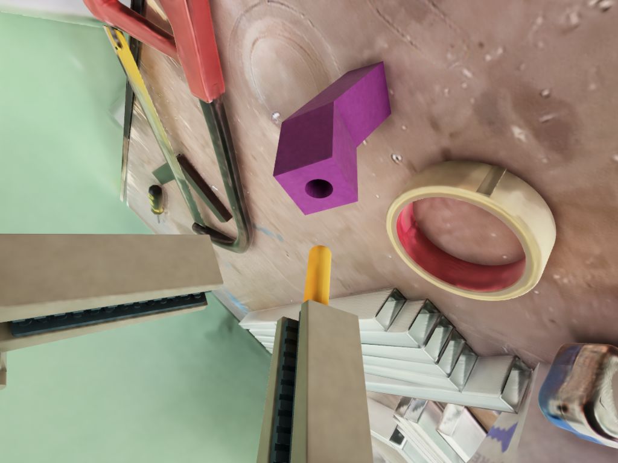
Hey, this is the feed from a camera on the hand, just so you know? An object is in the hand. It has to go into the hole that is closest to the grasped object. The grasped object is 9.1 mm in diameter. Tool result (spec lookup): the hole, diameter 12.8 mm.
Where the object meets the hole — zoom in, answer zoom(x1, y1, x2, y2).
zoom(190, 170, 410, 390)
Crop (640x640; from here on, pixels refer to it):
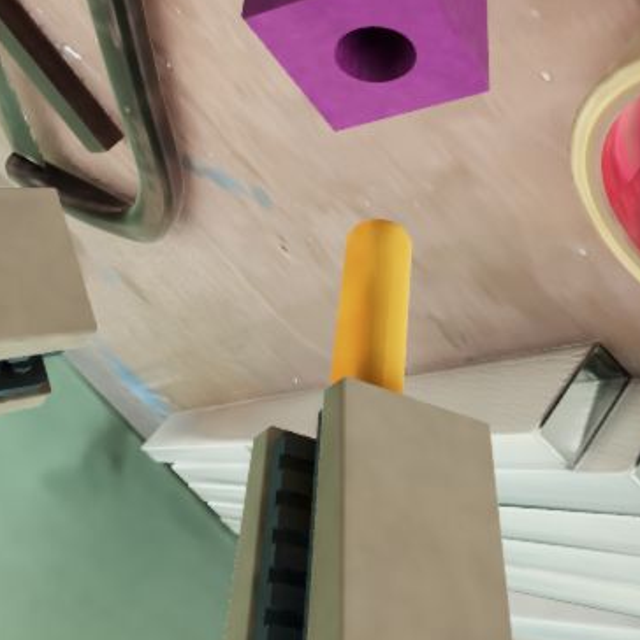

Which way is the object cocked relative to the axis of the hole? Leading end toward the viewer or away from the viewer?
Away

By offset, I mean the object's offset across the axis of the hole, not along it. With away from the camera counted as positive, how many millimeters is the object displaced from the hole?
3.0 mm

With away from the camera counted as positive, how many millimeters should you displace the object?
-3.0 mm

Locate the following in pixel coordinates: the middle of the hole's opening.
(375, 55)

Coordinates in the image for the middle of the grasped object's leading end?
(380, 228)

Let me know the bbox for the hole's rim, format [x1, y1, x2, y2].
[333, 26, 416, 82]

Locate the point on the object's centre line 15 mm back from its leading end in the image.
(372, 319)

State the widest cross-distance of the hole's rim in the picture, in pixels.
83

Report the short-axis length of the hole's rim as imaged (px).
56

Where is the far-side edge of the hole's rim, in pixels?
(374, 82)

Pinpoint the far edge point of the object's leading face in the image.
(378, 245)

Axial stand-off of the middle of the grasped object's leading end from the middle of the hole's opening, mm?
29.7 mm

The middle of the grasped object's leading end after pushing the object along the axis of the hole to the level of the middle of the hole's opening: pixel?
(387, 69)

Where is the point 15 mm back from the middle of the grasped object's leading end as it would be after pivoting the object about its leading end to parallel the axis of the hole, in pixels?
(375, 325)
